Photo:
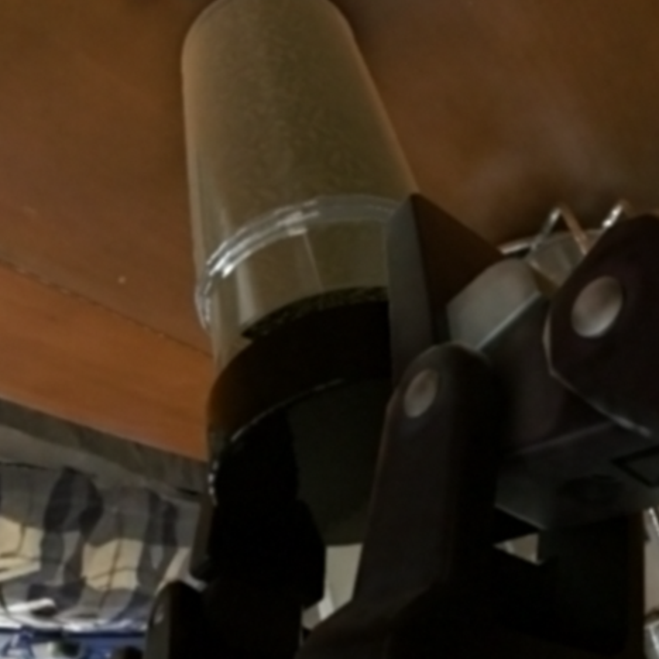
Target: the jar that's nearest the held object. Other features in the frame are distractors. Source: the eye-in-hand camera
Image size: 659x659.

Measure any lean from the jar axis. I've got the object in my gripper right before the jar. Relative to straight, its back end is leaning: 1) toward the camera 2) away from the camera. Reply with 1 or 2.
1
